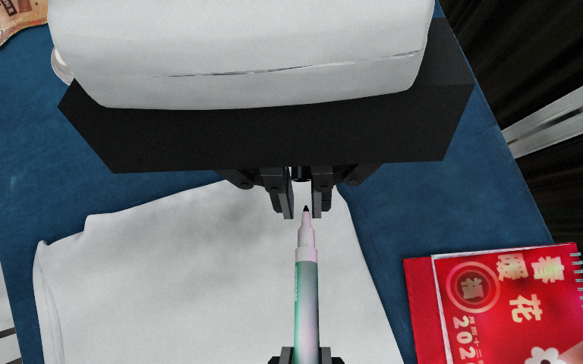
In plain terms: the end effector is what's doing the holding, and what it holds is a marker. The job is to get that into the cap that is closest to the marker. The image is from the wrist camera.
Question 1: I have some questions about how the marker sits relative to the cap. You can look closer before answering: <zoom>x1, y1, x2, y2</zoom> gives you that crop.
<zoom>250, 170, 350, 270</zoom>
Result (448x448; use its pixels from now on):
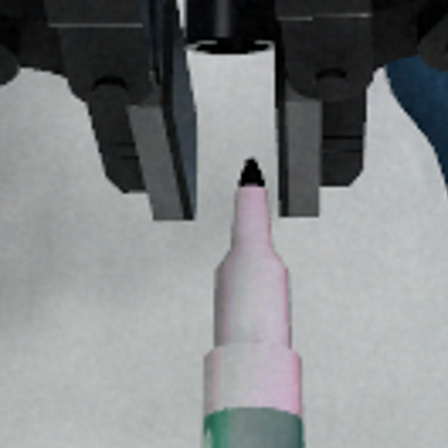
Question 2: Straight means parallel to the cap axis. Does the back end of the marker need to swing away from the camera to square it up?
Yes
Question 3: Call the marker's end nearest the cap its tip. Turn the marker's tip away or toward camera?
toward
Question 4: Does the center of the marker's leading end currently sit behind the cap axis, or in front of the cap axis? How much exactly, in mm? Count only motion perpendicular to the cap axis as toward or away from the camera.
Hard to tell from this view: probably between 5 mm in front and 10 mm behind. A closer look or another angle would help.
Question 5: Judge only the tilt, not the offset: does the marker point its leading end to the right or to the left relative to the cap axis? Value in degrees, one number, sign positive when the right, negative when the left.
1
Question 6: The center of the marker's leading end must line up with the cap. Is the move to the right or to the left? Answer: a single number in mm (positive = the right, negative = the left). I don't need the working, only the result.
-3
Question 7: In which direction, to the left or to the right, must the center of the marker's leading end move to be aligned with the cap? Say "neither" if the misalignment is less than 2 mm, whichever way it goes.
Left
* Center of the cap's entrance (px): x=232, y=47
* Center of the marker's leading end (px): x=251, y=160
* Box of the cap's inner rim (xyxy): [195, 41, 269, 53]
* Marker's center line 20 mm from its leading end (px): x=252, y=273
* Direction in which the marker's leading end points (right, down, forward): [0.02, -0.84, 0.54]
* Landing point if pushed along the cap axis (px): x=248, y=44
